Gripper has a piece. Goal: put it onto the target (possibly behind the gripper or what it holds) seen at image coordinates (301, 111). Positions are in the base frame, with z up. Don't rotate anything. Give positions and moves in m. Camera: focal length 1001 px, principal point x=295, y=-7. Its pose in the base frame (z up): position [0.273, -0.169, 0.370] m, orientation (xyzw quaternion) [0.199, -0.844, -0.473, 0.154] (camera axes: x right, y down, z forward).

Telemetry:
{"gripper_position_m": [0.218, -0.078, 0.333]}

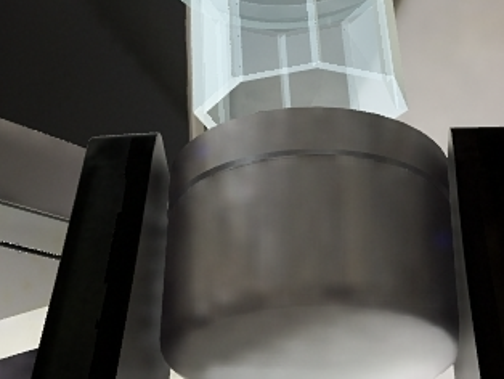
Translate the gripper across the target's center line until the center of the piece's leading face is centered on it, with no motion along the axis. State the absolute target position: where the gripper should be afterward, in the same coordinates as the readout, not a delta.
[0.217, -0.075, 0.333]
